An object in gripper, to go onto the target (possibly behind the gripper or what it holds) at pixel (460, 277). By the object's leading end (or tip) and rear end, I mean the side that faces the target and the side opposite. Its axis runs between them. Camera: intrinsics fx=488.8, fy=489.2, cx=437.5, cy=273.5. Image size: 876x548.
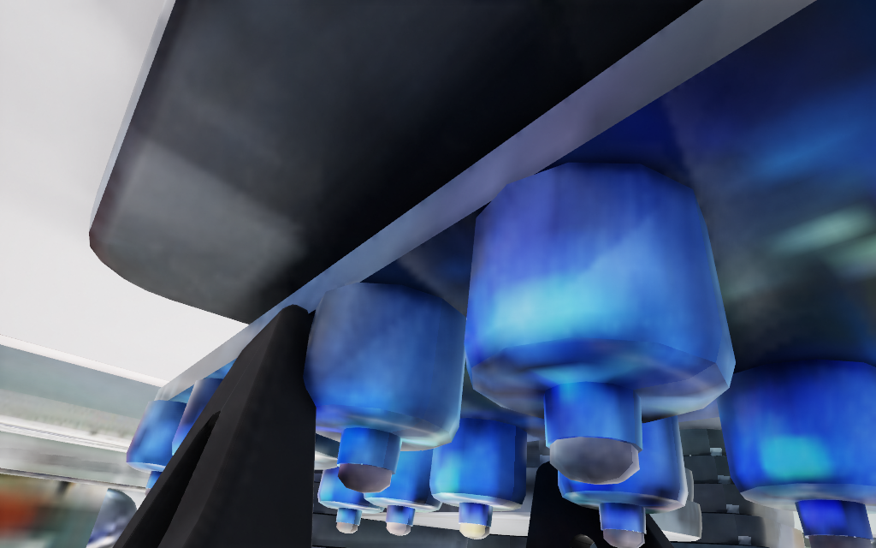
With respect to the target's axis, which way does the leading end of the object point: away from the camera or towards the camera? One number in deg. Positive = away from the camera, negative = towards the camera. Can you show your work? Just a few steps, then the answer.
If it were straight, the object would be seen about 70° from end-on
It's seen about 68° from end-on
Its rear end leans 70 - 68 = 2° towards the camera, so its leading end points away from the camera
=> 2

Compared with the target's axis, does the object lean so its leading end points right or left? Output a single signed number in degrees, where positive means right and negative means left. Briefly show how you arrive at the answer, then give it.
Leading end at (459, 358)
20 mm back along its center line: (447, 479)
If it were straight, that would be at (454, 480)
The difference has a component of 6.6 px left
At about 6.47 px/mm, that's 6.6 / 6.47 = 1.0 mm
Its rear end leans asin(1.0 / 20) = 3° that way, so its leading end points right
=> 3

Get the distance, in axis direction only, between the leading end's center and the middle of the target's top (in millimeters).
16.2

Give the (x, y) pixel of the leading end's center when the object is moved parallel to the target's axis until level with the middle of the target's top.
(463, 277)
